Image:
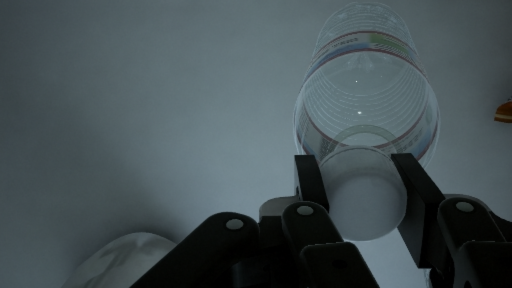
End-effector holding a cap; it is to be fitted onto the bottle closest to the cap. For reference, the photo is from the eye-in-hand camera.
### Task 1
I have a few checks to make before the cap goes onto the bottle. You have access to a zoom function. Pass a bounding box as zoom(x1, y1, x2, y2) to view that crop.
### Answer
zoom(220, 20, 440, 240)
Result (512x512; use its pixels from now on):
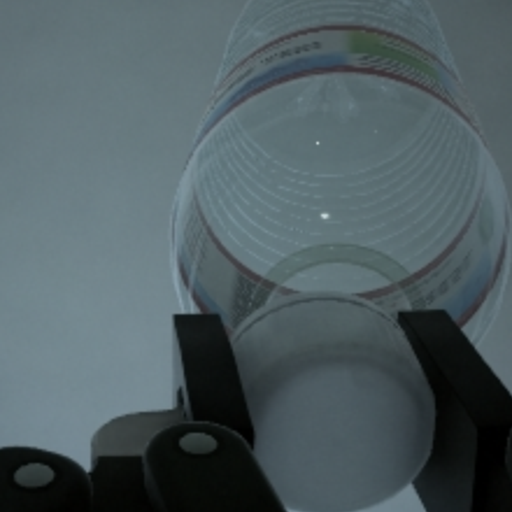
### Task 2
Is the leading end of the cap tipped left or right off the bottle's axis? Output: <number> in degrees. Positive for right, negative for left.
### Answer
-10
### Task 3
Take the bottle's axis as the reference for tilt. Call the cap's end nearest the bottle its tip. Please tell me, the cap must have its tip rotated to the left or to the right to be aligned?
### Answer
To the right.
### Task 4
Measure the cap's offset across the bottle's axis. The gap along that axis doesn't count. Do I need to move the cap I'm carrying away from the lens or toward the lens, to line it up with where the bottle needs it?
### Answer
I need to move it away from the lens.
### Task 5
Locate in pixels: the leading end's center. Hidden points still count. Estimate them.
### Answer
(313, 379)
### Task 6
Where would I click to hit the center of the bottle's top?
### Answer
(337, 329)
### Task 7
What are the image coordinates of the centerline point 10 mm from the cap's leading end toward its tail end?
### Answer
(326, 415)
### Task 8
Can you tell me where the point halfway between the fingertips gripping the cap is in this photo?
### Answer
(303, 368)
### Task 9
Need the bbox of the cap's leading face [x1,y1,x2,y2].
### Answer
[214, 290, 414, 462]
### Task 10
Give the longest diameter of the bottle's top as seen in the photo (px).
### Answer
185 px
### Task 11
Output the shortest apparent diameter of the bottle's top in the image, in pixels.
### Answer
159 px
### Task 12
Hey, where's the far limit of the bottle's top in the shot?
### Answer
(336, 407)
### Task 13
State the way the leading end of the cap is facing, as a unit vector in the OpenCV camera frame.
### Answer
[0.01, -0.42, 0.91]
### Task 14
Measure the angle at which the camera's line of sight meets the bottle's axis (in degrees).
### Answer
27°
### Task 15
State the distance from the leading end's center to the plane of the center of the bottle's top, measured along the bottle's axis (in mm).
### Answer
25 mm
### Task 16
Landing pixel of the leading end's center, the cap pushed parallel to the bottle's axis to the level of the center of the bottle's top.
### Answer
(315, 303)
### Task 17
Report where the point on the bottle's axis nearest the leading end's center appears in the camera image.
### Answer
(338, 408)
